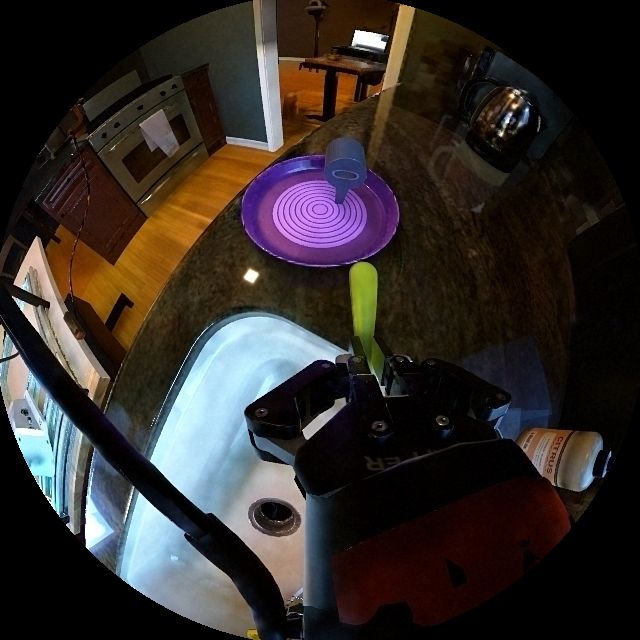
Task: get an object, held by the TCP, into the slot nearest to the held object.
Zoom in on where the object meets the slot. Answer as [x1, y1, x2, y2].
[150, 80, 440, 370]
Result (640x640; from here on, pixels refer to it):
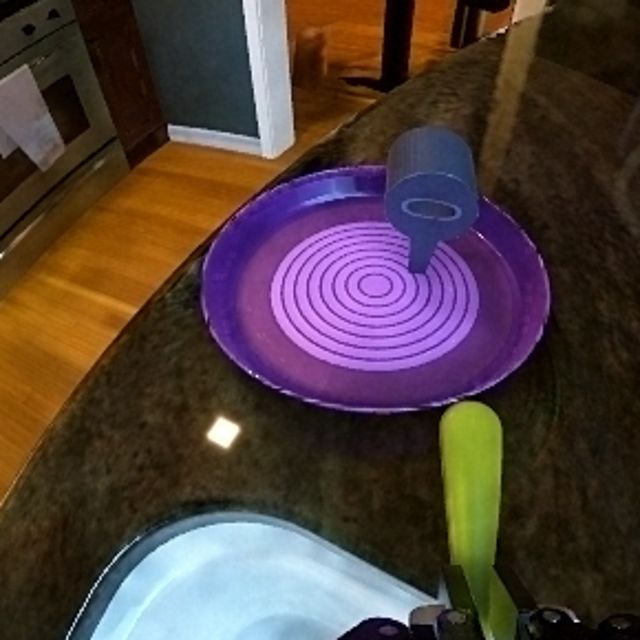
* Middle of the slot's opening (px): x=431, y=209
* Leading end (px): x=470, y=401
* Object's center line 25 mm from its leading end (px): x=471, y=468
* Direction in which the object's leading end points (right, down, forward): [0.01, -1.00, 0.03]
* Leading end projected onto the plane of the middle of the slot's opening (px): x=459, y=208
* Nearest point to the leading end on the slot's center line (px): x=432, y=401
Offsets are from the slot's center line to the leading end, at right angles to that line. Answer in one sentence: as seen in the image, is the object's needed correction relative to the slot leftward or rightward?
Its needed correction is leftward.
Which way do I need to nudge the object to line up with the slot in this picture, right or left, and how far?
Left, 13.6 mm
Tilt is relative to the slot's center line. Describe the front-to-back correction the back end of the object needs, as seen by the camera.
Leaning toward the camera
